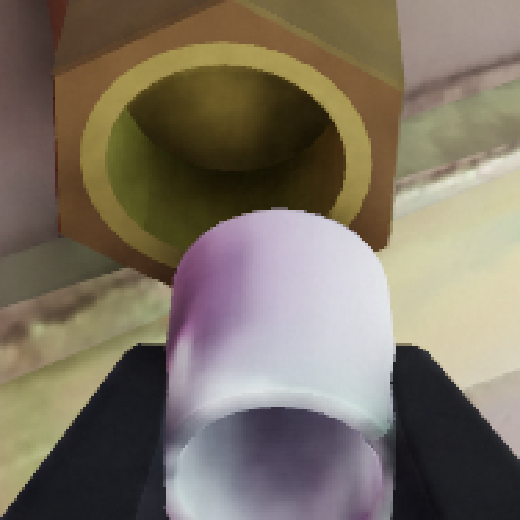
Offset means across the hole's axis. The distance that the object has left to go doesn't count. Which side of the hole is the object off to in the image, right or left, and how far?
Right, 4.4 mm
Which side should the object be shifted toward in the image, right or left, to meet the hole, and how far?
Left, 4.4 mm
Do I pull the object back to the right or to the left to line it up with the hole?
left
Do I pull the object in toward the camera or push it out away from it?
Pull it in toward the camera, 8.8 mm.
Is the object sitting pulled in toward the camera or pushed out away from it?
Pushed out away from the camera, 8.8 mm.
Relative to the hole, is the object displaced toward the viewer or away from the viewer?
Away from the viewer
